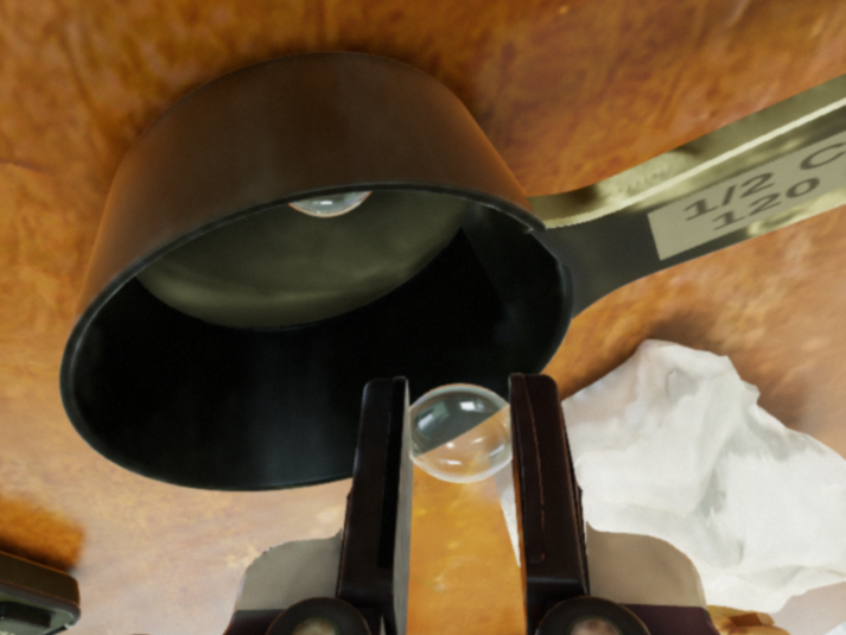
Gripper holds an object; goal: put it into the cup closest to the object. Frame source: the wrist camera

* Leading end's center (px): [460, 417]
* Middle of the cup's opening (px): [323, 373]
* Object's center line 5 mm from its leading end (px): [460, 441]
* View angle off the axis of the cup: 57 degrees
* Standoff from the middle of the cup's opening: 12.6 mm
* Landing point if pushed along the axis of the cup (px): [443, 350]
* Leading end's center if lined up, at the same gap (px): [333, 441]
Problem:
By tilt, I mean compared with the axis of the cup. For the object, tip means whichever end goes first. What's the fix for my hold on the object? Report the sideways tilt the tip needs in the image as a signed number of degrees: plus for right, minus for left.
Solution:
-11°
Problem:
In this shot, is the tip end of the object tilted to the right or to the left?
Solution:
It's tilted to the right.
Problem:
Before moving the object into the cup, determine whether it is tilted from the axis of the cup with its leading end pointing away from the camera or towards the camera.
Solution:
Away
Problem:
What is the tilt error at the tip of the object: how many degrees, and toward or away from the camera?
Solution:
16° away from the camera
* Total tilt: 20 degrees
